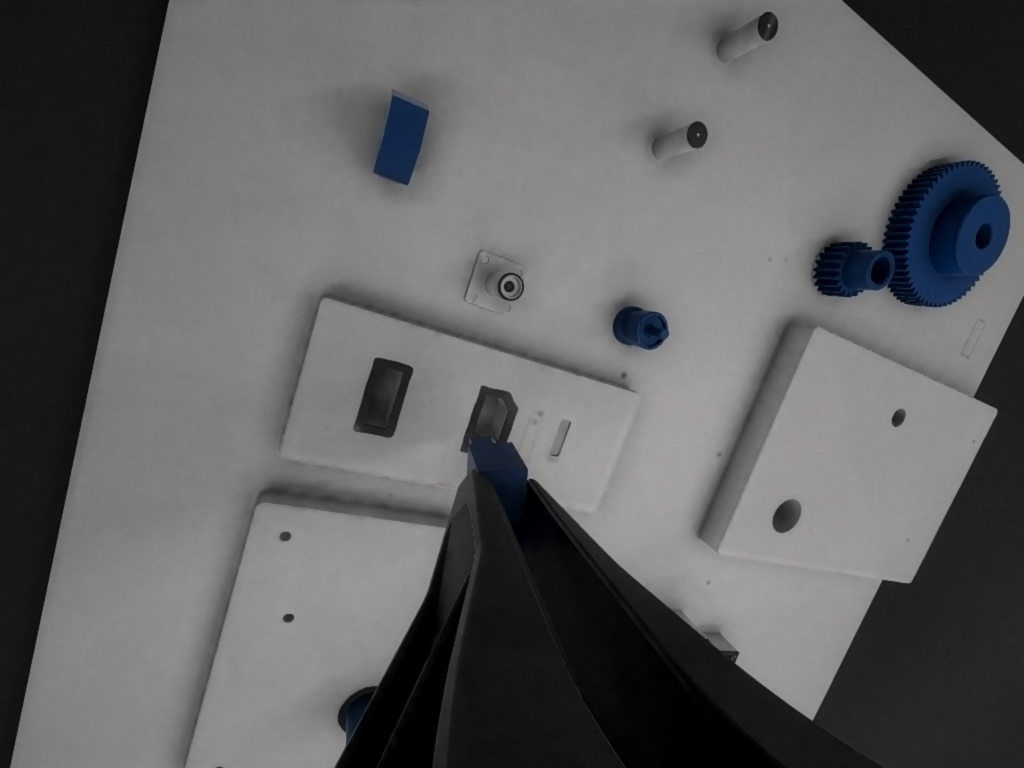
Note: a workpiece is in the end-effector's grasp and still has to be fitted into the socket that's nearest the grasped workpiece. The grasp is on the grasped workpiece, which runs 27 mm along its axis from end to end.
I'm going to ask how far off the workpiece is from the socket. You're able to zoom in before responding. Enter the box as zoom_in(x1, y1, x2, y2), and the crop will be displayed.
zoom_in(370, 350, 540, 520)
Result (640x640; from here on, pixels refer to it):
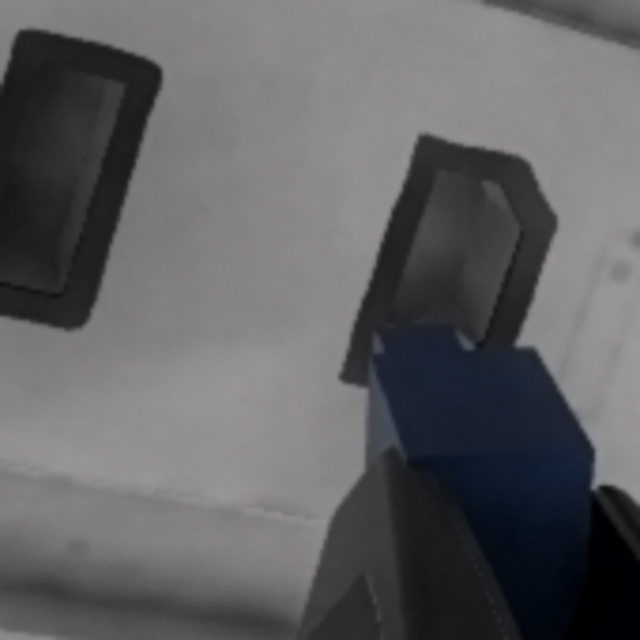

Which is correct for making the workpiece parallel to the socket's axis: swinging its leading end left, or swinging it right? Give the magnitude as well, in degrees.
5° left

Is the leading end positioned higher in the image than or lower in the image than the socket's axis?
Lower
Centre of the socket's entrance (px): [456, 276]
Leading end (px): [420, 425]
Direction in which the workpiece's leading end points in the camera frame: [-0.23, -0.26, 0.94]
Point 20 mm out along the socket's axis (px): [525, 356]
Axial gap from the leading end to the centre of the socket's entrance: 23 mm
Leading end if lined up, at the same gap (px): [538, 371]
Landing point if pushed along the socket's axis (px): [353, 322]
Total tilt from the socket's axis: 5°
